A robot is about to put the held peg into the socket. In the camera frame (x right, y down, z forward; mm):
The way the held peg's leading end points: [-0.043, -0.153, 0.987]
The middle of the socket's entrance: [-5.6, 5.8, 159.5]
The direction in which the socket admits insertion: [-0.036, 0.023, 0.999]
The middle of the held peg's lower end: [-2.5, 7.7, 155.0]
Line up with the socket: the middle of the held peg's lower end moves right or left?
Left
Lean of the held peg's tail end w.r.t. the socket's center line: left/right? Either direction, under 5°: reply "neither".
neither
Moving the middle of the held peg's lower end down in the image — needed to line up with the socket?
No
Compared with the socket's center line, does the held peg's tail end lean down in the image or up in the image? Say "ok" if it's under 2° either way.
Down
